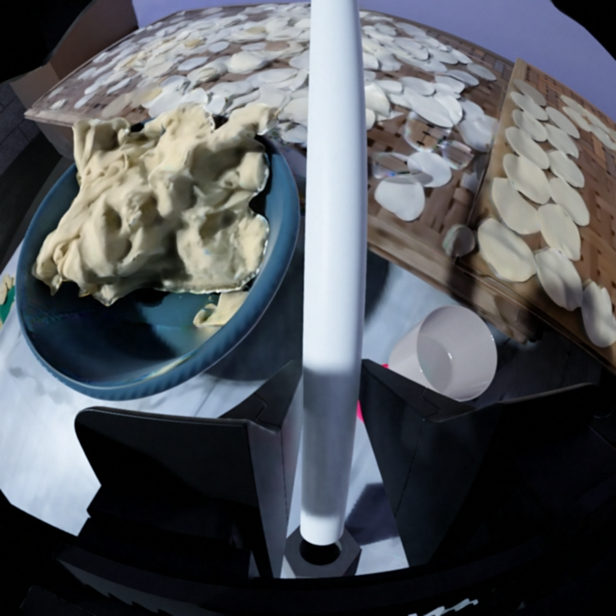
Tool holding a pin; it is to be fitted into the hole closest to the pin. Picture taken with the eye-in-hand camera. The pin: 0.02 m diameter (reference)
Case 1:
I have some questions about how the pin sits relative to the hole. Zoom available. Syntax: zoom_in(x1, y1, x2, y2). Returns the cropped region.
zoom_in(210, 396, 430, 616)
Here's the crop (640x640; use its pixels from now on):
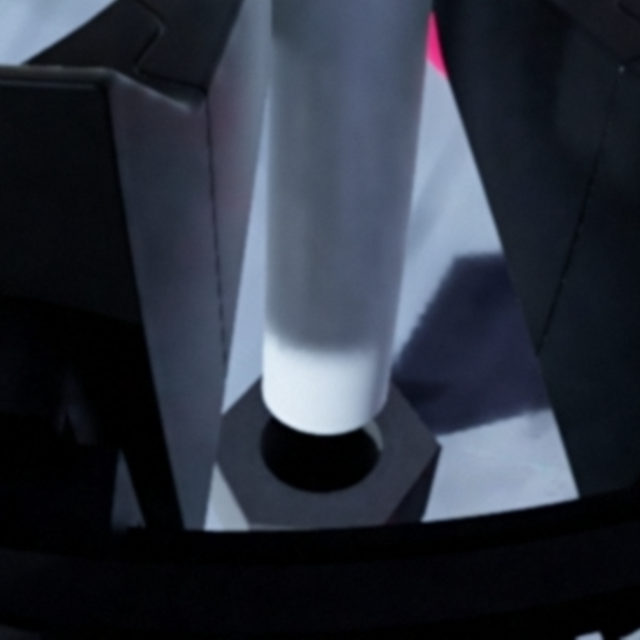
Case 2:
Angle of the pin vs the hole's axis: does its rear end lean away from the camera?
yes
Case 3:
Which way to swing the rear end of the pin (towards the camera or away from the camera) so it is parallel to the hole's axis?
towards
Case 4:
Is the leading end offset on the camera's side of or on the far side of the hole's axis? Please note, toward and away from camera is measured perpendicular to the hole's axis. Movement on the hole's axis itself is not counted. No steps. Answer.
camera's side
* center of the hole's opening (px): (320, 443)
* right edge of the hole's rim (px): (382, 444)
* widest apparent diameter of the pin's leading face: 123 px
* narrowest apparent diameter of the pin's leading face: 87 px
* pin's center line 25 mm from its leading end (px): (332, 287)
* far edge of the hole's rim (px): (322, 397)
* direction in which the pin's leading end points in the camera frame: [-0.02, 0.99, 0.15]
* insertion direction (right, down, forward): [0.01, 0.97, 0.24]
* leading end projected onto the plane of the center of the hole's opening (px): (321, 469)
